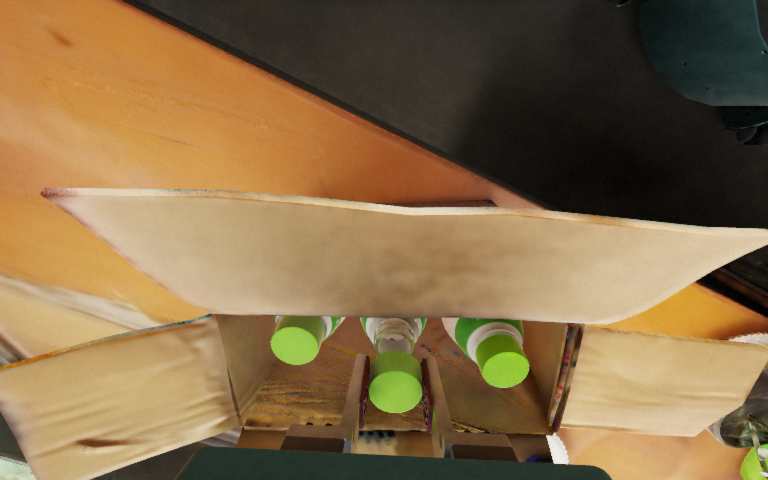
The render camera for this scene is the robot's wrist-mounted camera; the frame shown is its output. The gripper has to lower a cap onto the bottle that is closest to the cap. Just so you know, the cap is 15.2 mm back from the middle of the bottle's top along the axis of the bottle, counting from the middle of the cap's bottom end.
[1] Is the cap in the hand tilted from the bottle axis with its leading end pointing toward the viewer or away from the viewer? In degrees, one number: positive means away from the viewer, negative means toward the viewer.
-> +3
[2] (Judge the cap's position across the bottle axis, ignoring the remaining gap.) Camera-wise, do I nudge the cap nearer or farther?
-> nearer
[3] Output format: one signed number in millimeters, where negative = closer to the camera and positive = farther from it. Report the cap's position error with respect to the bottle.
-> 6
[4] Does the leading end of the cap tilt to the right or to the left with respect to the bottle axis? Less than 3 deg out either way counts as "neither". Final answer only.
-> neither
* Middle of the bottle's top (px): (394, 347)
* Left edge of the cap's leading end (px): (368, 372)
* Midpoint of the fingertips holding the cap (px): (395, 368)
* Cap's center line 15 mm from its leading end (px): (395, 391)
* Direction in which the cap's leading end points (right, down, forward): [0.02, -0.33, 0.95]
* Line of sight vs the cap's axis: 41 deg
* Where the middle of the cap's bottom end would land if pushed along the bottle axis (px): (394, 354)
